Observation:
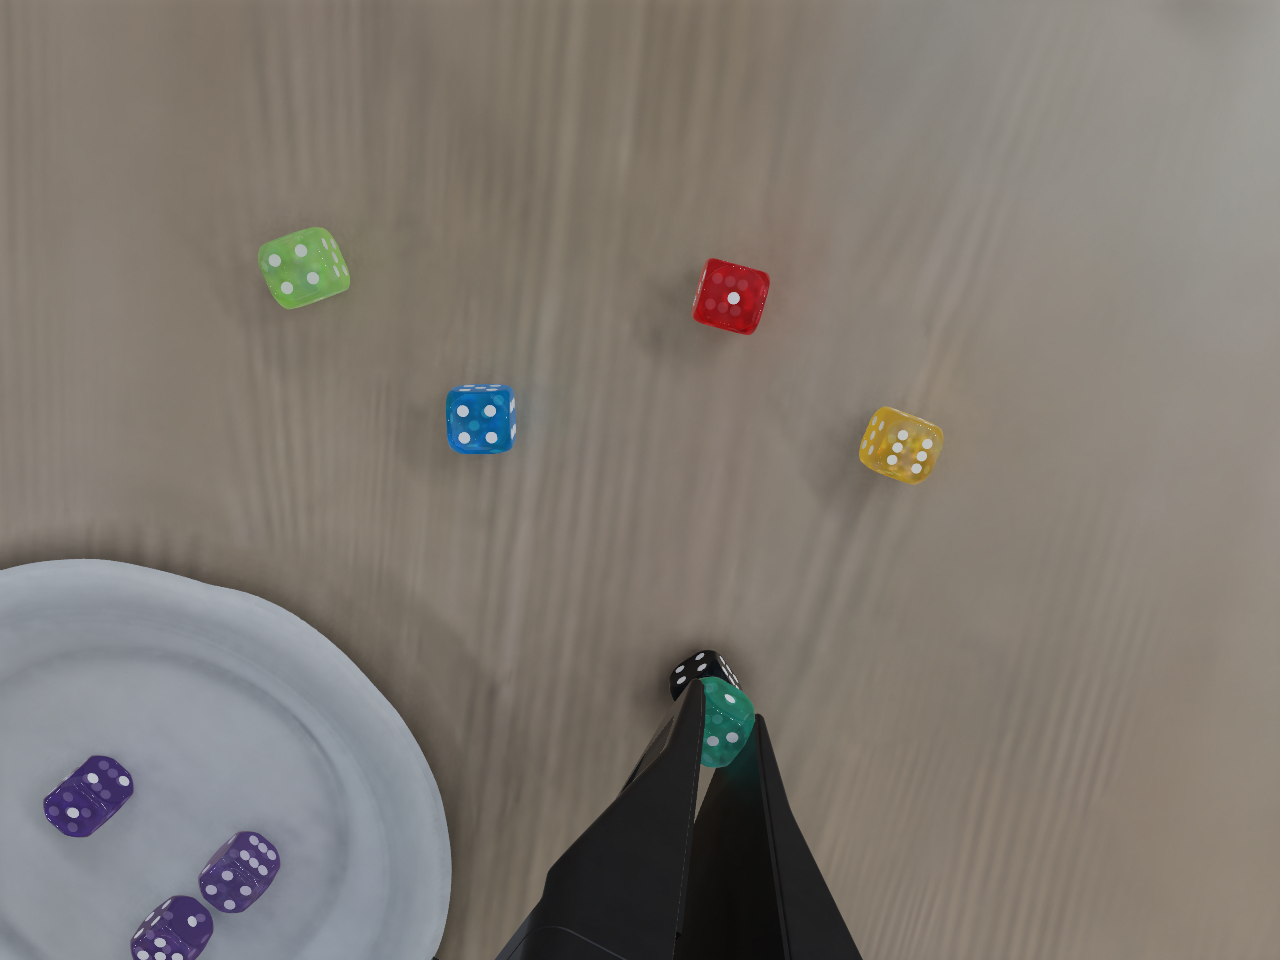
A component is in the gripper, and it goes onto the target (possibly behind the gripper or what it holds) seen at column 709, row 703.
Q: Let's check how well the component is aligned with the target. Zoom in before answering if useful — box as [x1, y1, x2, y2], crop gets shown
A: [630, 560, 810, 740]
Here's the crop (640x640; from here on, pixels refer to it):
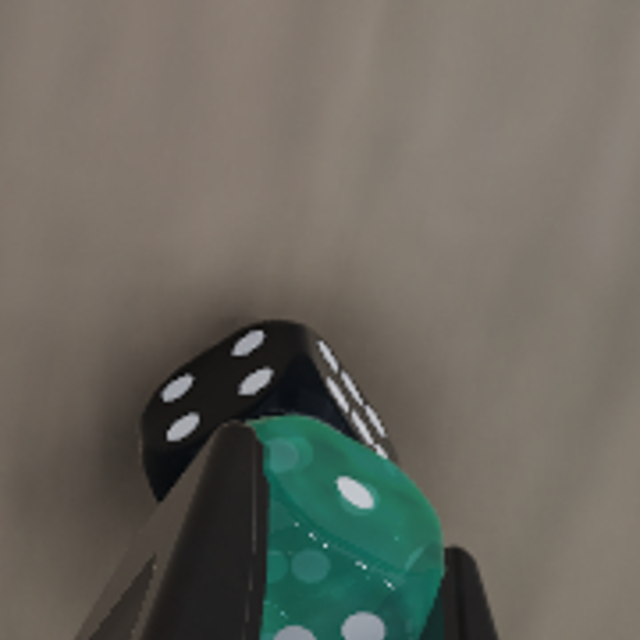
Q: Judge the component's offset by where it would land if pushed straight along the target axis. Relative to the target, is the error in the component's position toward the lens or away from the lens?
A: Toward the lens
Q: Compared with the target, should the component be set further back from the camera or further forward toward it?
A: Further back
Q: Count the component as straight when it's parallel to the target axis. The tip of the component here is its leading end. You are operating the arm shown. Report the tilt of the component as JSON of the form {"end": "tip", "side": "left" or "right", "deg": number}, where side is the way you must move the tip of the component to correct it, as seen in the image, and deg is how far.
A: {"end": "tip", "side": "left", "deg": 6}
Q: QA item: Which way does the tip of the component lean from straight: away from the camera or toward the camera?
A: The tip leans 4° toward the camera.
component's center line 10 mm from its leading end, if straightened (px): [310, 590]
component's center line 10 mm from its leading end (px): [294, 603]
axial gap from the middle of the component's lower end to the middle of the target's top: 9.4 mm
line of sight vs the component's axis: 33°
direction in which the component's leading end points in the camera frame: [0.07, -0.34, 0.94]
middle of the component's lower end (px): [294, 510]
